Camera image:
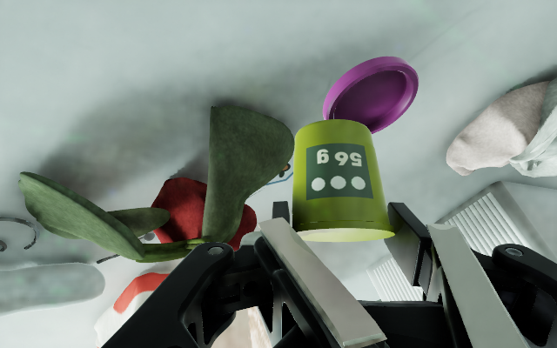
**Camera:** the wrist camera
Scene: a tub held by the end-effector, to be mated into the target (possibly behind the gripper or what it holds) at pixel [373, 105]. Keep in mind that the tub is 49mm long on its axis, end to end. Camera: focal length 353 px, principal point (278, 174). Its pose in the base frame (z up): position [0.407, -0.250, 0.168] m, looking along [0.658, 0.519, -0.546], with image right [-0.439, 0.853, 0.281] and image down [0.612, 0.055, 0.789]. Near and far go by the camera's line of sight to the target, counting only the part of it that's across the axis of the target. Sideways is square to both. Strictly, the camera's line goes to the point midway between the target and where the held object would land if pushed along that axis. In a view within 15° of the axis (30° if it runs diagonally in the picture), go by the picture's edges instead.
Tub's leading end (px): (332, 135)
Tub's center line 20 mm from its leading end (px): (334, 174)
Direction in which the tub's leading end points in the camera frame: [0.01, -0.95, 0.30]
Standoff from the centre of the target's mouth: 9.6 mm
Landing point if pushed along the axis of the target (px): (325, 121)
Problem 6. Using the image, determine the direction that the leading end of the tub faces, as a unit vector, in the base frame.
[-0.39, 0.11, -0.91]
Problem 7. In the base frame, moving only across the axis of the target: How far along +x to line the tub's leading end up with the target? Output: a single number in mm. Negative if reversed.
-15.4
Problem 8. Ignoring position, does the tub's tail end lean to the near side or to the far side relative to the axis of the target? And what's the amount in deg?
8 degrees to the far side
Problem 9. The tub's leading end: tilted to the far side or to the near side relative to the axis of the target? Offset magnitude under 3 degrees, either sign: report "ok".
Near side
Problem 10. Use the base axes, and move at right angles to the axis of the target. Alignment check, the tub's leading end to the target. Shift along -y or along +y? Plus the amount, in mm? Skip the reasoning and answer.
20.7 mm +y
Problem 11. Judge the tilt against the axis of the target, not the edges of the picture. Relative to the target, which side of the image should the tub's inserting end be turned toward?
Left
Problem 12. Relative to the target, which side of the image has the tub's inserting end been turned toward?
Right
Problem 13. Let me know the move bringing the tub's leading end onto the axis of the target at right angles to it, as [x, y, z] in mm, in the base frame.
[-15.4, 20.7, 0.0]
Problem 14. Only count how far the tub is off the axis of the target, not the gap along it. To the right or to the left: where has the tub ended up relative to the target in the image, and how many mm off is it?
To the left, 24.4 mm
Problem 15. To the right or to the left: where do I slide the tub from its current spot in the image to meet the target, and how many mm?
To the right, 24.4 mm
